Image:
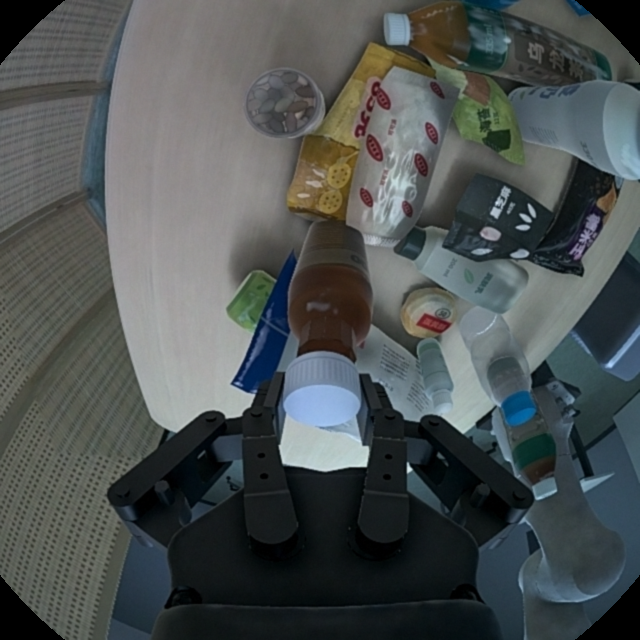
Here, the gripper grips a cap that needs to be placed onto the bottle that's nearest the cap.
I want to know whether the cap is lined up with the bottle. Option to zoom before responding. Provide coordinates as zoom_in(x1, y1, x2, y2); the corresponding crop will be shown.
zoom_in(270, 310, 380, 420)
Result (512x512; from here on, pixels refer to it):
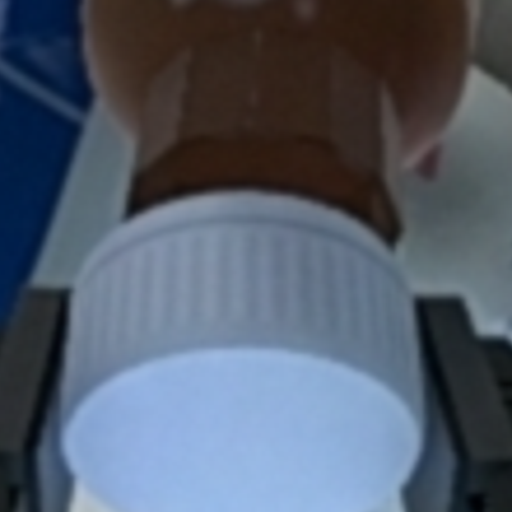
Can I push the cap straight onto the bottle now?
No. Tilt the cap's back end 4° left, pivoting on its leading end. Move the cap 1.4 mm right and 3.3 mm towards the camera. Then guide it straight on.
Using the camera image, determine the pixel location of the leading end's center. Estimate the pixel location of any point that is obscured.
(241, 304)
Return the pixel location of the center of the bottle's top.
(261, 230)
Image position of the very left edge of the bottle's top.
(121, 216)
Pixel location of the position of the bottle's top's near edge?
(271, 126)
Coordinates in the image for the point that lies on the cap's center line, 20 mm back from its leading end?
(242, 449)
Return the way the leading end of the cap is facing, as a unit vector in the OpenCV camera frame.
[0.00, -0.62, 0.78]
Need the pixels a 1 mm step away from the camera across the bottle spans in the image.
5.8
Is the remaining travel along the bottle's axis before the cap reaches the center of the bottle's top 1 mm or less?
no
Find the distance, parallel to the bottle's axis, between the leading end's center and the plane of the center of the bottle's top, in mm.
8.9 mm
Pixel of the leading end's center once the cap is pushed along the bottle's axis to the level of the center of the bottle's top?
(247, 247)
